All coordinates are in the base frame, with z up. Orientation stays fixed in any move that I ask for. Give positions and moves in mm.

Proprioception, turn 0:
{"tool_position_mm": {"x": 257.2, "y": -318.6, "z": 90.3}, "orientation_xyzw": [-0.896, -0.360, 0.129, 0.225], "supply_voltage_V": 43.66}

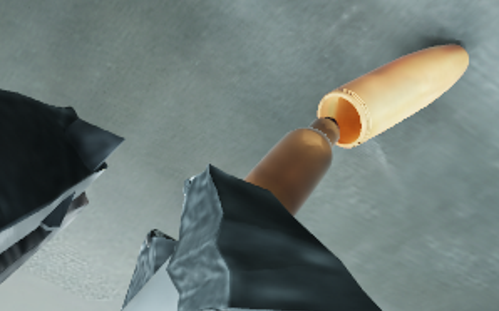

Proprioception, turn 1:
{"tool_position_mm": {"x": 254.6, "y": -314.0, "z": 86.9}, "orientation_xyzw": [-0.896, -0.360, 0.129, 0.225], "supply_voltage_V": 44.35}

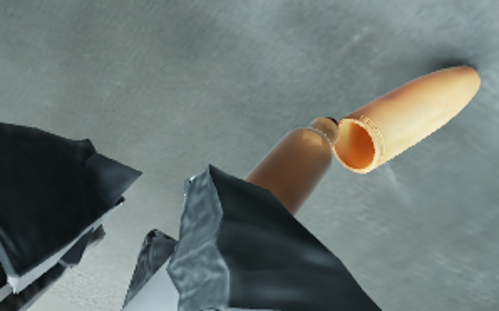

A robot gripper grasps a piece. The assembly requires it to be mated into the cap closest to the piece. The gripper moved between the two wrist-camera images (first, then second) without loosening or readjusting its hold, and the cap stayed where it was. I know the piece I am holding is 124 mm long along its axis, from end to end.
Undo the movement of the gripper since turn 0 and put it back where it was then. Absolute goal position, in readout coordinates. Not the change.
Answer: {"x": 257.2, "y": -318.6, "z": 90.3}
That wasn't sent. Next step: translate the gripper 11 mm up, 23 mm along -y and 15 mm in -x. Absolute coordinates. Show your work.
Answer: Now at {"x": 254.6, "y": -314.0, "z": 86.9}
Move by {"x": -15.0, "y": -23.0, "z": 11.0}
x: 254.6 - 15.0 = 239.6
y: -314.0 - 23.0 = -337.0
z: 86.9 + 11.0 = 97.9
Answer: {"x": 239.6, "y": -337.0, "z": 97.9}
